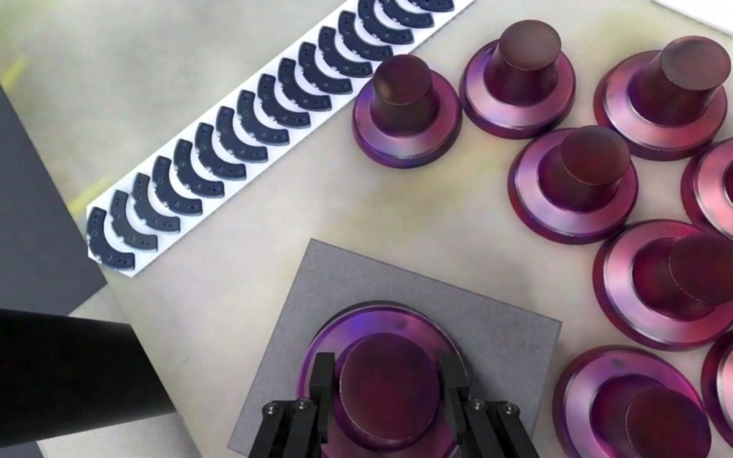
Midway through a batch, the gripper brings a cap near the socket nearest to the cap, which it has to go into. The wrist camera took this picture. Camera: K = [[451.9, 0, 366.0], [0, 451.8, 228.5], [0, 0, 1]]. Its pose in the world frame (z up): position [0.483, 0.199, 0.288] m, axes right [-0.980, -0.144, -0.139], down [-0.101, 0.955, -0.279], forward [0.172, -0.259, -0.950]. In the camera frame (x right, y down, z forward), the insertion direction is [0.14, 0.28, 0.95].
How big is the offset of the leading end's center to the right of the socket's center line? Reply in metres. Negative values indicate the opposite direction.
0.0041
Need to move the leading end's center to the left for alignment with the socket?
Yes
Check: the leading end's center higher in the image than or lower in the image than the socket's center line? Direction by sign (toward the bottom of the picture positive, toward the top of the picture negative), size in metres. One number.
0.0038
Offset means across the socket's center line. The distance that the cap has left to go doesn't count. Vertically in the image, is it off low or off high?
Low
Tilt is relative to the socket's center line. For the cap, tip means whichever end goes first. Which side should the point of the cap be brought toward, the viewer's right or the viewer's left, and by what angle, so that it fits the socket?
The viewer's right, 9°
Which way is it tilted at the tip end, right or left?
left
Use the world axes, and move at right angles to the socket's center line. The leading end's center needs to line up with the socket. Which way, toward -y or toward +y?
-y
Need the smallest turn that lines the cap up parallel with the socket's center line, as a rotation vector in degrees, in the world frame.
[-7, 8, 0]
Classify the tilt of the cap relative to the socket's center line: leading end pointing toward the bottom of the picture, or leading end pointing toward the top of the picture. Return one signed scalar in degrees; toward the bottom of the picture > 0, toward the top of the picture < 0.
6
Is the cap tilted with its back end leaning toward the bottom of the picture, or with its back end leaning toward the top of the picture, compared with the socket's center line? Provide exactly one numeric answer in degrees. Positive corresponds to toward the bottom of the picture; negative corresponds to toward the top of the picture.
-6
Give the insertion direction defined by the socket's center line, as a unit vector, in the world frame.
[0.00, 0.00, -1.00]
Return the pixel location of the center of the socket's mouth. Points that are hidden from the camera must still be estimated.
[378, 380]
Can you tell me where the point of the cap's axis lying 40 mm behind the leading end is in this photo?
[388, 386]
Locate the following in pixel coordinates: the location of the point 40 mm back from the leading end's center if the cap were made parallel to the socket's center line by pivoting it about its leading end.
[371, 398]
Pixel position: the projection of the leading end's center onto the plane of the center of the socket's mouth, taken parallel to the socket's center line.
[387, 389]
